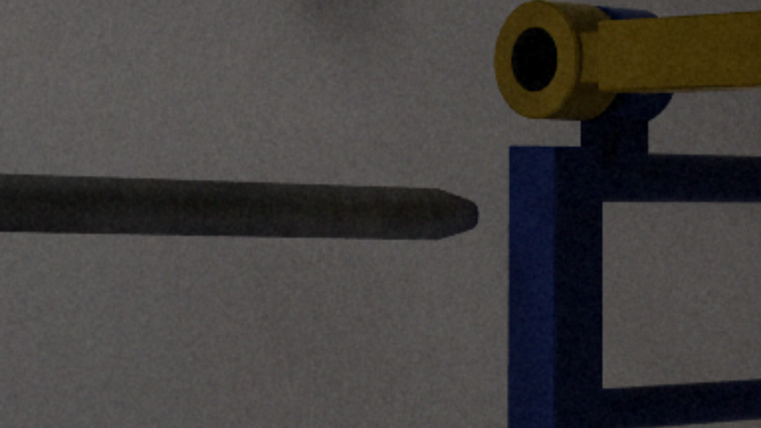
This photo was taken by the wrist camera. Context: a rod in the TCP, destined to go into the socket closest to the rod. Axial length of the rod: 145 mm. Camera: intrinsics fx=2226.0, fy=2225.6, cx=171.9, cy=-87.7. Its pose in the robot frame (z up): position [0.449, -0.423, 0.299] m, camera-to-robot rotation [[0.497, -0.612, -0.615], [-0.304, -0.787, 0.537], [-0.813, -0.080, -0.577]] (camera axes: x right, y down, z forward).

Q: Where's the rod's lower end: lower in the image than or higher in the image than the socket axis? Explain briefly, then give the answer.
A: Leading end at (469, 215), socket at (534, 59)
Gap along the axis ≈ 6.2 mm
Pushed straight in, it lands at (508, 215)
Its miss has a component of 156.7 px toward the bottom of the picture
Scale that way ≈ 8.52 px/mm
Offset = 156.7 / 8.52 = 18.4 mm
Answer: lower

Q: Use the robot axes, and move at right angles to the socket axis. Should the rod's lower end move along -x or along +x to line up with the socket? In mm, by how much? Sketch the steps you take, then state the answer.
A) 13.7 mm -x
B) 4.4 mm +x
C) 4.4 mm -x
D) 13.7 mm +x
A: Move toward the bottom of the picture ≈ -18.4 mm, along [-0.57, -0.83, 0.00]
Move to the far side ≈ -3.9 mm, along [-0.83, 0.57, 0.00]
x: -18.4 × -0.57 + -3.9 × -0.83 = 13.7 mm
Answer: D

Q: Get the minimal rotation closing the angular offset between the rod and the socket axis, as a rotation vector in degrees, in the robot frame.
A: [4, 4, 0]

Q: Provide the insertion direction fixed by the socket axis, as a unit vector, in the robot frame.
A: [0.00, 0.00, -1.00]

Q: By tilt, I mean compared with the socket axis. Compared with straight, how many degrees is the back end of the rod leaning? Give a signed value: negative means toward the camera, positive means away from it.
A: +5°

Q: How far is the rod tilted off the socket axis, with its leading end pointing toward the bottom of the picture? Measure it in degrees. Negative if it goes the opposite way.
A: 1

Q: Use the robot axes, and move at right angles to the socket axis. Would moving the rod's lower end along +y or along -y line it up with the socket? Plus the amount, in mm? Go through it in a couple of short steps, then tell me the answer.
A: Move toward the bottom of the picture ≈ -18.4 mm, along [-0.57, -0.83, 0.00]
Move to the far side ≈ -3.9 mm, along [-0.83, 0.57, 0.00]
y: -18.4 × -0.83 + -3.9 × 0.57 = 13.0 mm
Answer: +y, 13.0 mm

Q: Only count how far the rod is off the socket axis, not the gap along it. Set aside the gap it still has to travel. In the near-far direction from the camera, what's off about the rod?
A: It's too far from the camera.

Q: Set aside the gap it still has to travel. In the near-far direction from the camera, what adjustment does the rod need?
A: Move it nearer the camera.
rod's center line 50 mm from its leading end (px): (92, 205)
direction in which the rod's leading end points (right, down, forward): [0.86, 0.09, 0.50]
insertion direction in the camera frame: [0.81, 0.08, 0.58]
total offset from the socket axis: 18.8 mm
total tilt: 5 degrees
